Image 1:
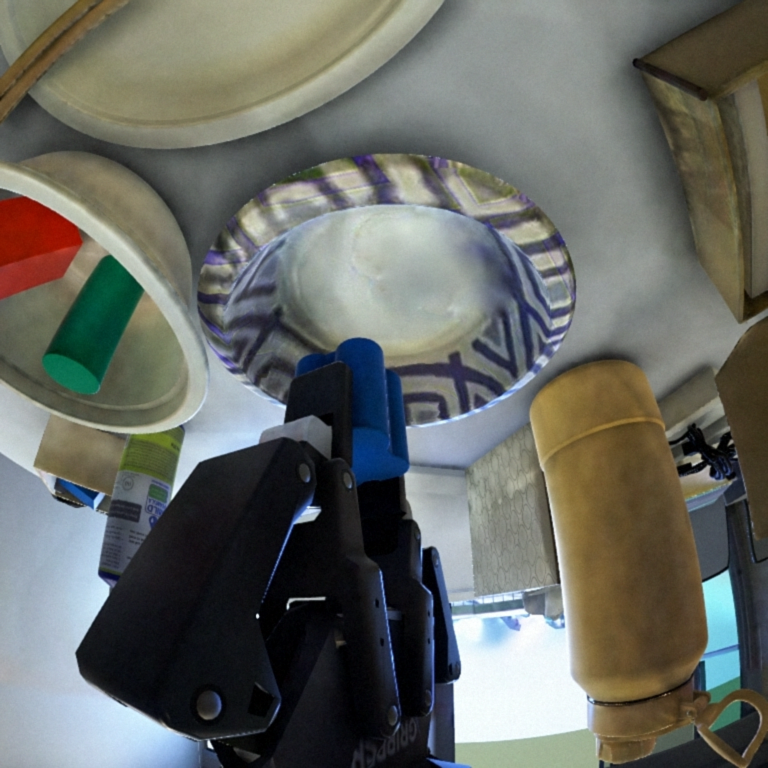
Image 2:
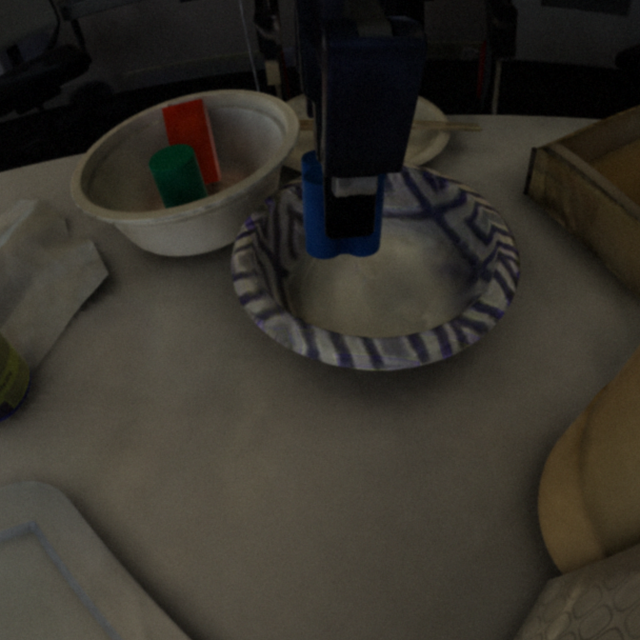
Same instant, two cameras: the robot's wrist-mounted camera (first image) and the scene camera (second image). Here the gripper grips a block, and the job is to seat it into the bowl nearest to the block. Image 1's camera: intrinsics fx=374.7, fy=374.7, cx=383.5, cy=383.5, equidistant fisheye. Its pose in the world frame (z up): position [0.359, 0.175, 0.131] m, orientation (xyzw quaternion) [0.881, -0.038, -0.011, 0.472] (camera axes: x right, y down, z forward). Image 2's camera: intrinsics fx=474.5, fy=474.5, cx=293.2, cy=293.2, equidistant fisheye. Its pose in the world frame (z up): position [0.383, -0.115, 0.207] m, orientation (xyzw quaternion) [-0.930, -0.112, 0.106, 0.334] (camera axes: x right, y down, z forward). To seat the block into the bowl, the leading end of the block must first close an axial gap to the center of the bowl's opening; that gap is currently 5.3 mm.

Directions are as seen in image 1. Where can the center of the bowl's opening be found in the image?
(387,350)
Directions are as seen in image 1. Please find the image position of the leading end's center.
(349,376)
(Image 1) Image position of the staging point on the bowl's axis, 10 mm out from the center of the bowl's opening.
(388,371)
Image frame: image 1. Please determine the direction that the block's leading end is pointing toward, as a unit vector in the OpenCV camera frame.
[-0.05, -0.75, 0.66]
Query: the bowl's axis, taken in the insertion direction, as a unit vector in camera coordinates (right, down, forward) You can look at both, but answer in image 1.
[-0.02, -0.83, 0.55]
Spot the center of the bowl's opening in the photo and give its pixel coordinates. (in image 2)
(375,235)
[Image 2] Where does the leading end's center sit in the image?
(340,235)
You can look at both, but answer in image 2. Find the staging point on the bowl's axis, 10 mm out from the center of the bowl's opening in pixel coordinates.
(375,221)
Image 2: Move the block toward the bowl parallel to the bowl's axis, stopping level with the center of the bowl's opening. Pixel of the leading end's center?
(341,243)
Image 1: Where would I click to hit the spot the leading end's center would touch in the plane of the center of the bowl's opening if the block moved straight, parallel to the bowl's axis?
(349,365)
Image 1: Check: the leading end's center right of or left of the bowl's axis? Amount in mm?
15.1 mm left
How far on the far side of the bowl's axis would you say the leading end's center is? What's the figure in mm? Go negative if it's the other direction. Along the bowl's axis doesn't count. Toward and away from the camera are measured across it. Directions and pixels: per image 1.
10.5
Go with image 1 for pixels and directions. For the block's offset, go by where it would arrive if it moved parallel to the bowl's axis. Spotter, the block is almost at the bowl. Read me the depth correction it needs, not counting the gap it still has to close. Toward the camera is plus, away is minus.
+10.5 mm
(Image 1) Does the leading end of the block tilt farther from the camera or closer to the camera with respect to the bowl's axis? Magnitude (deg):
8° farther
